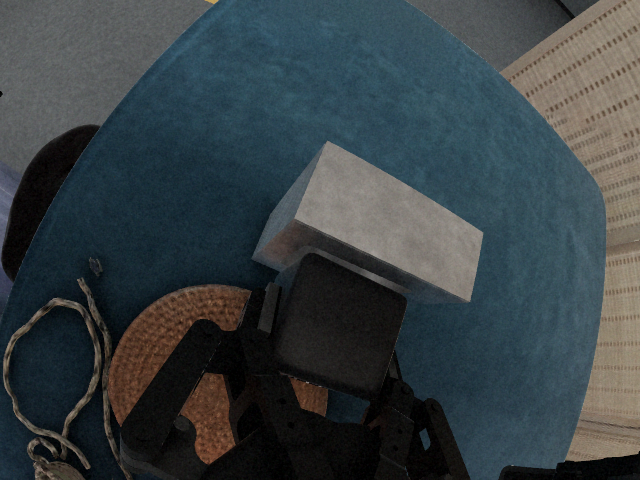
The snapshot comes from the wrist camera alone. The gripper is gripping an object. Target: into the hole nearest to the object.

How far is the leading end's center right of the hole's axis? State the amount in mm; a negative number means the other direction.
0
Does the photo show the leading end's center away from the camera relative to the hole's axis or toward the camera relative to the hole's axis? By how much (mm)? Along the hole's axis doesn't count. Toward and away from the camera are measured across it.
Can't tell exactly from this view: probably between 4 mm toward and 8 mm away. I'd look again from closer, or from another side.
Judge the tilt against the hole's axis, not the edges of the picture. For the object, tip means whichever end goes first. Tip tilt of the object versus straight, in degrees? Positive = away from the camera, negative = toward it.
+4°
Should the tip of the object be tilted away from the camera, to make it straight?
No
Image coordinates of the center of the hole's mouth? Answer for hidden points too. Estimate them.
(337, 275)
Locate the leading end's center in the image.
(336, 280)
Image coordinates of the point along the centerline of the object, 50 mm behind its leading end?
(307, 367)
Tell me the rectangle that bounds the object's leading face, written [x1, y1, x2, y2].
[278, 248, 409, 301]
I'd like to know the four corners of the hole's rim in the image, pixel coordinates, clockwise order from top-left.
(276, 261), (308, 243), (415, 292), (356, 295)
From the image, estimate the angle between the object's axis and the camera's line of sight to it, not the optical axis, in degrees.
75 degrees
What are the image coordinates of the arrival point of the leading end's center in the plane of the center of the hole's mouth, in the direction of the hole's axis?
(338, 275)
